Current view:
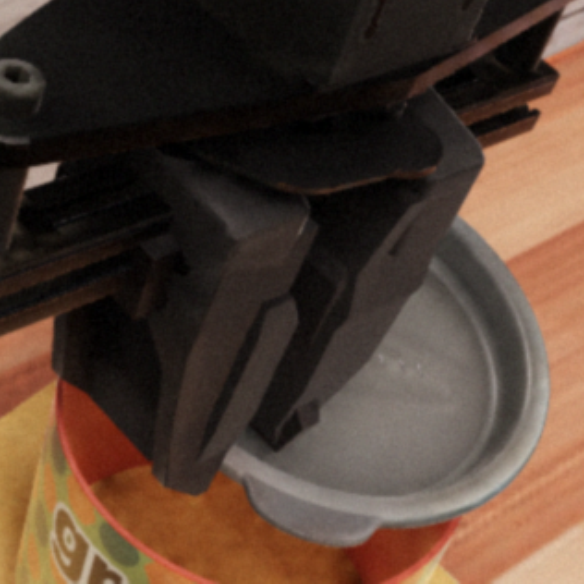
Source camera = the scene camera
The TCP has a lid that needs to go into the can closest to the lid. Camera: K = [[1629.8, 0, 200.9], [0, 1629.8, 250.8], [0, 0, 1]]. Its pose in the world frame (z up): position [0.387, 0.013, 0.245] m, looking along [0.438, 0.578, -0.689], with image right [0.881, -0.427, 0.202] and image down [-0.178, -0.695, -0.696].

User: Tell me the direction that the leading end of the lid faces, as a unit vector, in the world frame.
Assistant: [-0.05, 0.12, -0.99]
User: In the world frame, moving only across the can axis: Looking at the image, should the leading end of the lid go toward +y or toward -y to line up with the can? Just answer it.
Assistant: -y
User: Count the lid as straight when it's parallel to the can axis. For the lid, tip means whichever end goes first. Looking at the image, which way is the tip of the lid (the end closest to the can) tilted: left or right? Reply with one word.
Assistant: left
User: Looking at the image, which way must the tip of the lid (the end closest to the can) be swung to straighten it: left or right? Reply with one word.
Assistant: right
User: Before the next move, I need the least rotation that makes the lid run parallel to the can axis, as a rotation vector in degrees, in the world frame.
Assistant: [-7, -3, 0]
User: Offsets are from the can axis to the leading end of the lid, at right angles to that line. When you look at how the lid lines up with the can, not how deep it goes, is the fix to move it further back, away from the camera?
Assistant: No
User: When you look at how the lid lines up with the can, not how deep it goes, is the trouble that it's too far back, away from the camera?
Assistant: Yes
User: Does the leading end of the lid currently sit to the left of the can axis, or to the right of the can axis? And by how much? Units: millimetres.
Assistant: right, 3.8 mm
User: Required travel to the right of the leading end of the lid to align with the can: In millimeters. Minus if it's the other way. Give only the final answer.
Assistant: -3.8
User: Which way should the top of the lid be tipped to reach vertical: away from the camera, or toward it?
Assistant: away
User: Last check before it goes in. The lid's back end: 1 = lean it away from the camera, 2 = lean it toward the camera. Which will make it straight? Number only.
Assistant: 1
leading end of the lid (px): (323, 344)
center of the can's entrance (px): (267, 420)
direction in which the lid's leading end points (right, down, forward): [-0.30, 0.61, 0.73]
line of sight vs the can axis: 42°
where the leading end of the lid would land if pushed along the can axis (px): (301, 400)
